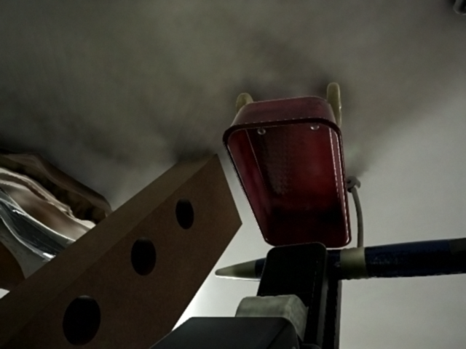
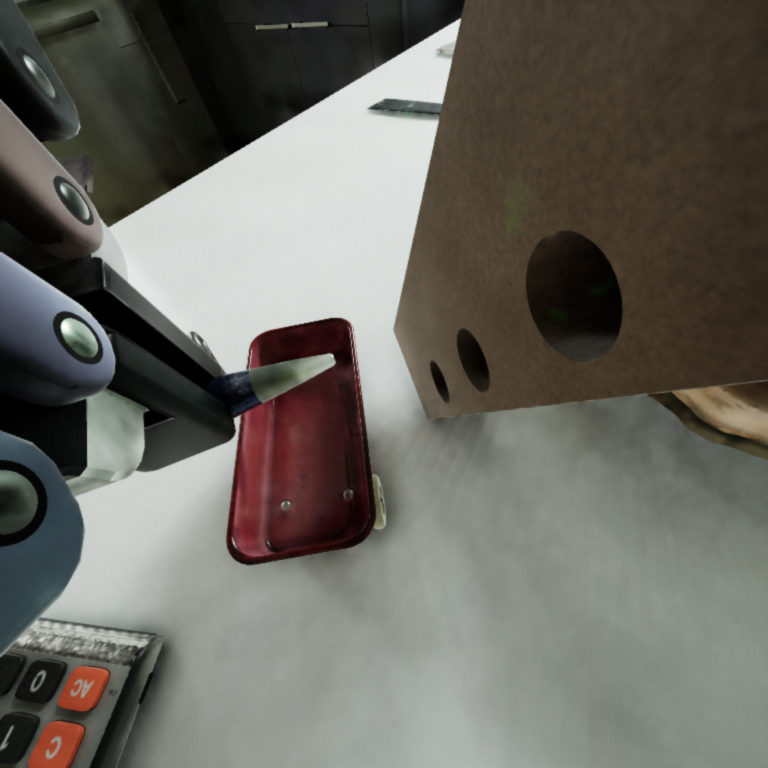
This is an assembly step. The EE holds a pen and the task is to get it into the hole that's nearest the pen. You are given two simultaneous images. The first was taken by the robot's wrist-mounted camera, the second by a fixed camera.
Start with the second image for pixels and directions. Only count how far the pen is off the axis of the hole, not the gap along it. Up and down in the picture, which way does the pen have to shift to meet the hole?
Down

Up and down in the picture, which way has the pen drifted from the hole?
Up

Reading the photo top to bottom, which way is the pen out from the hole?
Toward the top

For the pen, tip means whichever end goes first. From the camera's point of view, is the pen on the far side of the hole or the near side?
The far side

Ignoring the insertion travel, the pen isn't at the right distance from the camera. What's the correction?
Bring it closer to the camera.
